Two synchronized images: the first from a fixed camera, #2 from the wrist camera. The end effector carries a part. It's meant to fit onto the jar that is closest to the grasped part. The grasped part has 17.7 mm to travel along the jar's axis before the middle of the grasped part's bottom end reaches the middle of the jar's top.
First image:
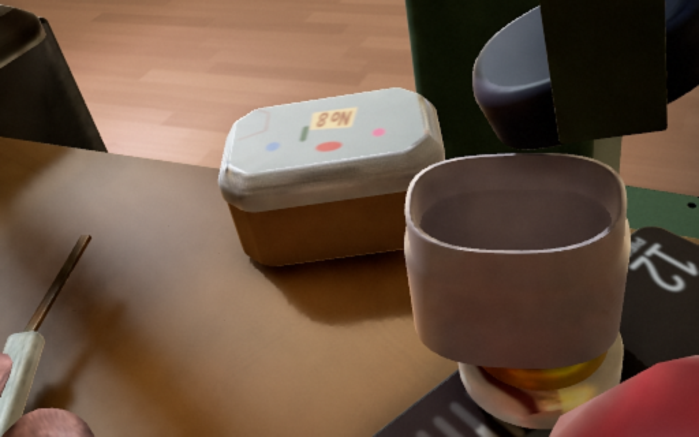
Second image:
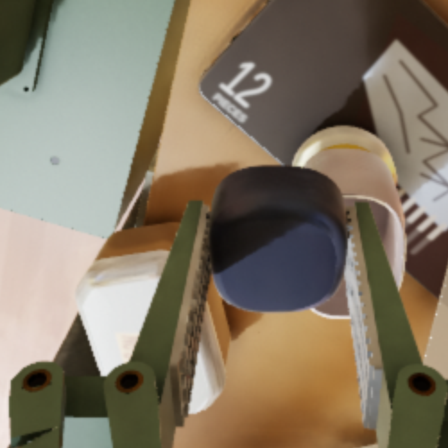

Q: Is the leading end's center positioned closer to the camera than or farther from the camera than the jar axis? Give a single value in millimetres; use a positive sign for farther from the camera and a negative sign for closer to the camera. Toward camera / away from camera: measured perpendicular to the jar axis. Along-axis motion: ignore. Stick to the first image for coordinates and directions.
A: 28

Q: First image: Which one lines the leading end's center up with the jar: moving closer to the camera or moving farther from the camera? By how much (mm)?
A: closer, 28 mm

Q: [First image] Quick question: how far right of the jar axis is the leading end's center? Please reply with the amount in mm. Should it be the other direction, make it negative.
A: 22

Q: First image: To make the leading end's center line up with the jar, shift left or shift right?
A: left

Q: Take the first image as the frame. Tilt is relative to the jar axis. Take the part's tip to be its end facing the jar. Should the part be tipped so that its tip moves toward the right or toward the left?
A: Its tip should move toward the left.

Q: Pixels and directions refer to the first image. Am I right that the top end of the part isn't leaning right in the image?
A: Yes
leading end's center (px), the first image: (603,79)
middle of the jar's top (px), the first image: (511,199)
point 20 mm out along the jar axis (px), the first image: (509,134)
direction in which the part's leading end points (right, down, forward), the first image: [0.55, 0.67, 0.50]
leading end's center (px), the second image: (278,224)
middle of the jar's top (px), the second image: (352,258)
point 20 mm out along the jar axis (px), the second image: (356,289)
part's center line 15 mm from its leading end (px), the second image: (279,261)
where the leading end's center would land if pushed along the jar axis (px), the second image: (280,201)
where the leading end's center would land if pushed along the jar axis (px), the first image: (600,135)

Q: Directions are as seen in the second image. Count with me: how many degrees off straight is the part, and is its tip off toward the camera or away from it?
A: 23.9 degrees, toward the camera.
